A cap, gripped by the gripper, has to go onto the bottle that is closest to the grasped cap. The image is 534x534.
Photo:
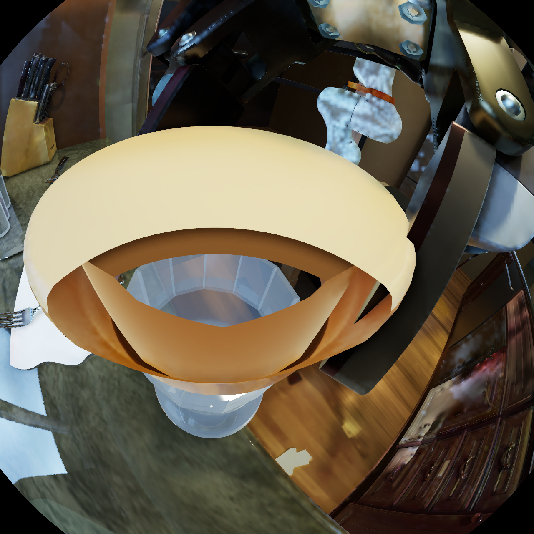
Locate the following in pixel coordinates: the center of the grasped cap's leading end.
(219, 279)
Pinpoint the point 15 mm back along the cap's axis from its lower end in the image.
(221, 214)
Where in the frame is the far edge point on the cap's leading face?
(228, 216)
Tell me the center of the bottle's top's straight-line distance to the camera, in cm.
5.0 cm
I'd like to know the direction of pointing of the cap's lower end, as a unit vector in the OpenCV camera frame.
[-0.16, 0.70, 0.70]
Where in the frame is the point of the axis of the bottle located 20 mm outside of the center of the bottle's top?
(223, 229)
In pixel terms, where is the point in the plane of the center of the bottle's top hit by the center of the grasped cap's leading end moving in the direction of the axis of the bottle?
(217, 297)
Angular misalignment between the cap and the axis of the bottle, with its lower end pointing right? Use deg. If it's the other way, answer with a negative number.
4
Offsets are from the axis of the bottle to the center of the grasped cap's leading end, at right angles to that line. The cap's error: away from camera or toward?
Away from the camera.
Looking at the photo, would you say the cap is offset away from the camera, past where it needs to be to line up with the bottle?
Yes
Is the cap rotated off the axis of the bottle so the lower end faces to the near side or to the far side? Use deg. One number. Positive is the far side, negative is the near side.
-2
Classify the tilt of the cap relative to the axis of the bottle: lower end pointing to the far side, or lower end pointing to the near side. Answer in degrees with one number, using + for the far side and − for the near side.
-2
